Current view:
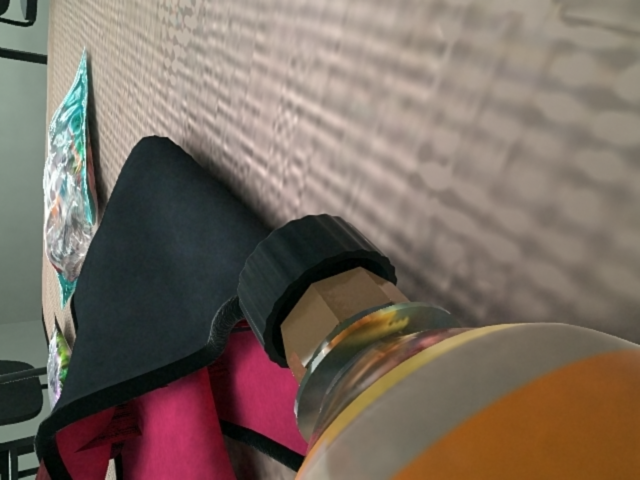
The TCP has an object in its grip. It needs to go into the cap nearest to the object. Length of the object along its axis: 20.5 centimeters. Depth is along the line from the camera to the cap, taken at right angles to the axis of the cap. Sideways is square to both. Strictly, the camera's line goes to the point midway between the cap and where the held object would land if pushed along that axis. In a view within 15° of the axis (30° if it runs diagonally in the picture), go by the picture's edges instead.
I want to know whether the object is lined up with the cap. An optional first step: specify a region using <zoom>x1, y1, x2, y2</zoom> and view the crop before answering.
<zoom>200, 100, 580, 480</zoom>
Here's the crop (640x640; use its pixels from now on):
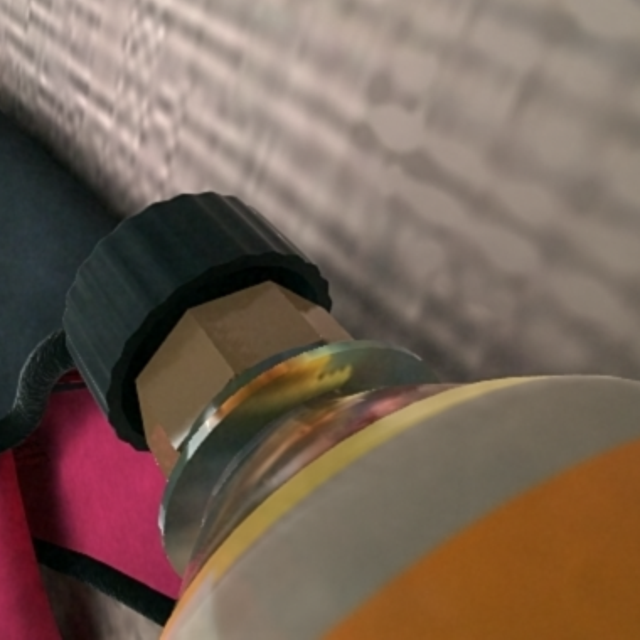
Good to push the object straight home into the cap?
No. Tilt the object's tail end 8° away from the camera, pivoting on its leading end. Then slide it straight in.
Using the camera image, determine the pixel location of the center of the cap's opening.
(225,359)
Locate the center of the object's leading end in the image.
(236,375)
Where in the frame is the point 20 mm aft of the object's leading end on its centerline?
(325,497)
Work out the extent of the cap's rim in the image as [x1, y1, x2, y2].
[122, 266, 319, 443]
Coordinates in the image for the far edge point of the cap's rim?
(263,406)
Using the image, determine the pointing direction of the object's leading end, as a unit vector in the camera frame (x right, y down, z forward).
[-0.41, -0.48, 0.78]
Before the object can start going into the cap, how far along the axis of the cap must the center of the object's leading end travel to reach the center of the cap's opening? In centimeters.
0.27 cm
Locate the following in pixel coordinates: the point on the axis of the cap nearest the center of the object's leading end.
(237,373)
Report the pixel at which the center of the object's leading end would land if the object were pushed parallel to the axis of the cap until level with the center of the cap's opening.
(225,360)
